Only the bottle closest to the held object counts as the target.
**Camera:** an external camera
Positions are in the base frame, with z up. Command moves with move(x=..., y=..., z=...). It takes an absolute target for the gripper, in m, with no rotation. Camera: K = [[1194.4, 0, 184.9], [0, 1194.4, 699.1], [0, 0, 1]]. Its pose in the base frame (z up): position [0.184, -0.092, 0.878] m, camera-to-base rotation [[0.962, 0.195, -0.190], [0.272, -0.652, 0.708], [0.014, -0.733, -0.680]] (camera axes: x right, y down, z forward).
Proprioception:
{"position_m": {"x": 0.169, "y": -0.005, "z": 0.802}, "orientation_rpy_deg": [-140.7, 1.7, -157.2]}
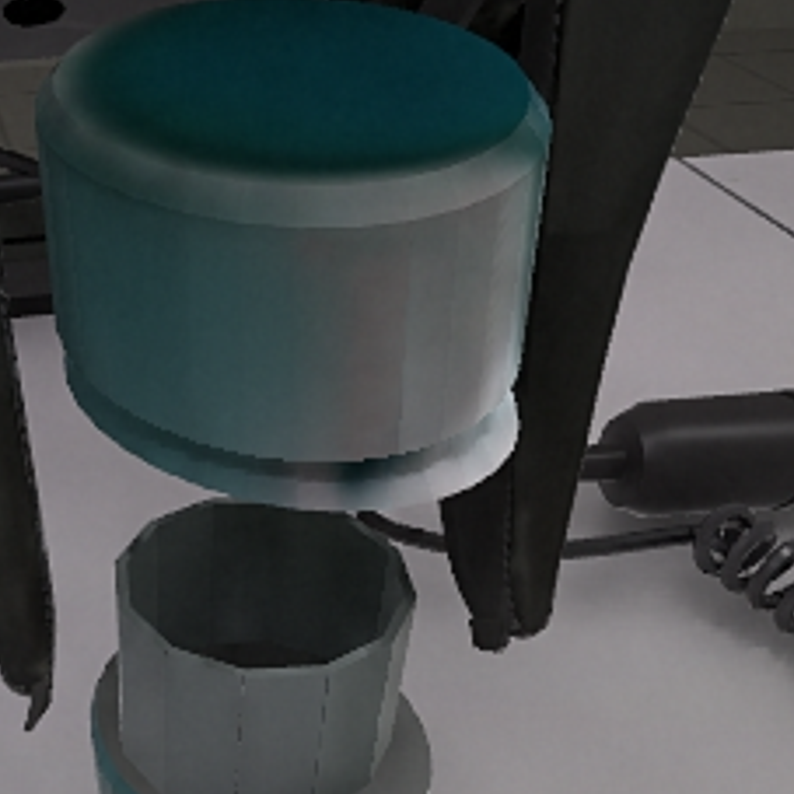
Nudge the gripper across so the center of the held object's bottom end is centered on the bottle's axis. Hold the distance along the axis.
move(x=0.168, y=-0.002, z=0.802)
